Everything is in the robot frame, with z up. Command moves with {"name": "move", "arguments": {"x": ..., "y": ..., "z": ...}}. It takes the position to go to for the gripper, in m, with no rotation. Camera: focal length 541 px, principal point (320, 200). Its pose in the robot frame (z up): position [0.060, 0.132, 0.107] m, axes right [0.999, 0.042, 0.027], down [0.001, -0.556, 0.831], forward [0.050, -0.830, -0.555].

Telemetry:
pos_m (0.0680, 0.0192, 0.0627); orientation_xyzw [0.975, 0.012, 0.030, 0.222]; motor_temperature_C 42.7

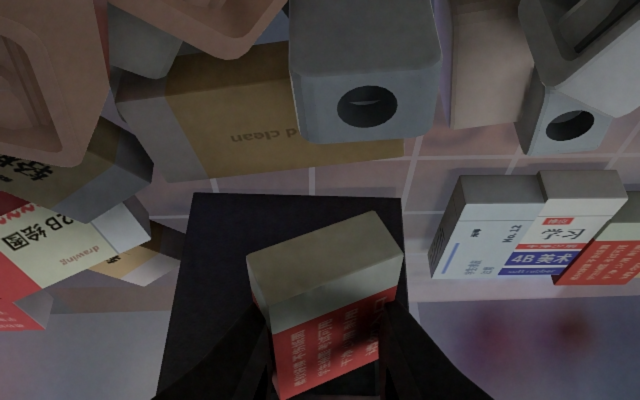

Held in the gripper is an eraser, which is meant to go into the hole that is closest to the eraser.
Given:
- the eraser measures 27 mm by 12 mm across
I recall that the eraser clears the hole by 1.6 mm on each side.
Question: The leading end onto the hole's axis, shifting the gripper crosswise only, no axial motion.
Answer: {"name": "move", "arguments": {"x": 0.0672, "y": 0.0192, "z": 0.0628}}
